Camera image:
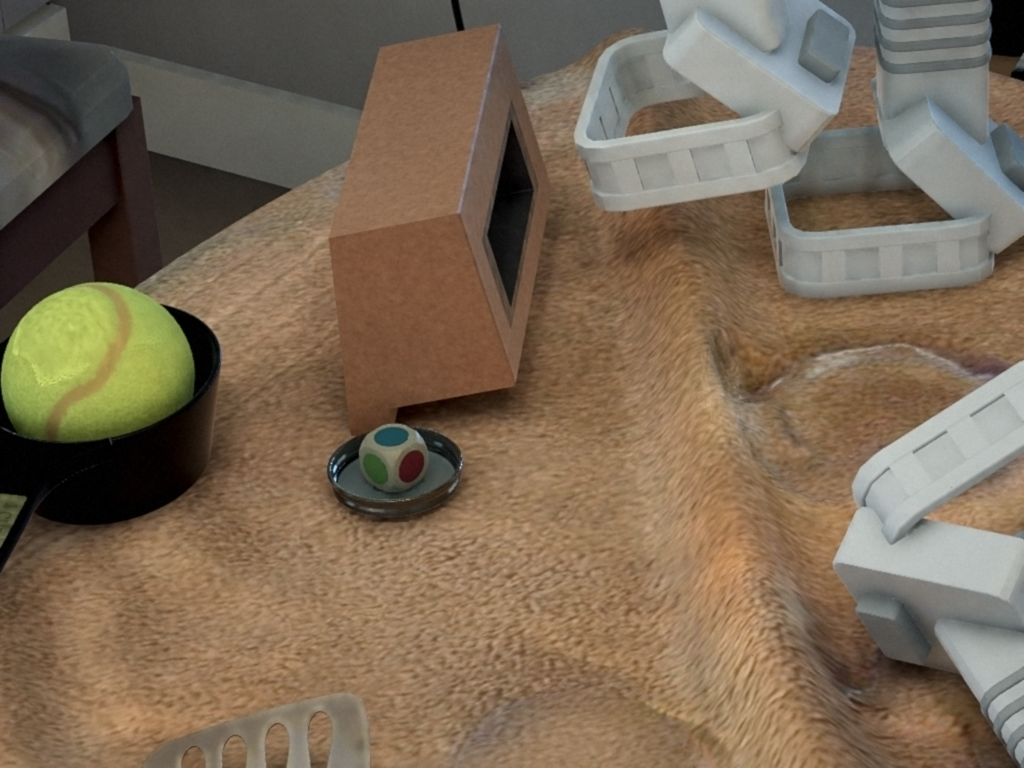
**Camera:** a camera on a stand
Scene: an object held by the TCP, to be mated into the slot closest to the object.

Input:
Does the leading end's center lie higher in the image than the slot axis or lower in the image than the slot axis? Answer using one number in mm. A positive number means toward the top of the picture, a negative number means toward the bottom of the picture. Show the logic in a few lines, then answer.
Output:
Leading end at (596, 127), slot at (511, 211)
Gap along the axis ≈ 26.6 mm
Pushed straight in, it lands at (523, 141)
Its miss has a component of 66.7 px toward the top of the picture
Scale that way ≈ 2.89 px/mm
Offset = 66.7 / 2.89 = 23.1 mm
So: 23.1
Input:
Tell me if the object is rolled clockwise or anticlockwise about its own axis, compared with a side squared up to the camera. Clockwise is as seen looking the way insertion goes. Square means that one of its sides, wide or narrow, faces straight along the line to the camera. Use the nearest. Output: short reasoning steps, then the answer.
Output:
Across its leading end, its midline runs from (585, 95) to (606, 159)
Square to the camera, that would run from (589, 89) to (602, 165)
So it's rolled about 29° anticlockwise
So: Anticlockwise
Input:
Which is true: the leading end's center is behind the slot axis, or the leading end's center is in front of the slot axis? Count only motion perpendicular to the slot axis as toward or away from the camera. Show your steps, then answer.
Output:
Leading end at (596, 127), slot at (511, 211)
Gap along the axis ≈ 26.6 mm
Pushed straight in, it lands at (523, 141)
Its miss has a component of 25.0 px away from the viewer
Scale that way ≈ 0.64 px/mm
Offset = 25.0 / 0.64 = 39.1 mm
So: Behind
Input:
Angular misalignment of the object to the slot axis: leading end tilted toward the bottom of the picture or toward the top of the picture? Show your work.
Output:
Leading end at (596, 127)
50 mm back along its center line: (733, 104)
If it were straight, that would be at (735, 100)
The difference has a component of 4.1 px toward the bottom of the picture
At about 2.9 px/mm, that's 4.1 / 2.9 = 1.4 mm
Its back end leans asin(1.4 / 50) = 2° that way, so its leading end points toward the top of the picture
So: Up
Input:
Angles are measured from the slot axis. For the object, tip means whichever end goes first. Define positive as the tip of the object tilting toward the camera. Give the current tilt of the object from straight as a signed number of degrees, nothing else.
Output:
-5
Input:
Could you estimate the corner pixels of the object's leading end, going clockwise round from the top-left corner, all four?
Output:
(600, 50), (621, 114), (592, 206), (570, 141)
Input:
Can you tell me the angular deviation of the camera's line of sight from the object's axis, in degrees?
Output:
73
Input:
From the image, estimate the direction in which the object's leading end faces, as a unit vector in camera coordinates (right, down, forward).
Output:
[-0.94, 0.14, 0.31]
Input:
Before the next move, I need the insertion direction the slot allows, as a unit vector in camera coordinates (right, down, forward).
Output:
[-0.96, 0.17, 0.23]
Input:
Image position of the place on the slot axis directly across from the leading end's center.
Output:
(586, 197)
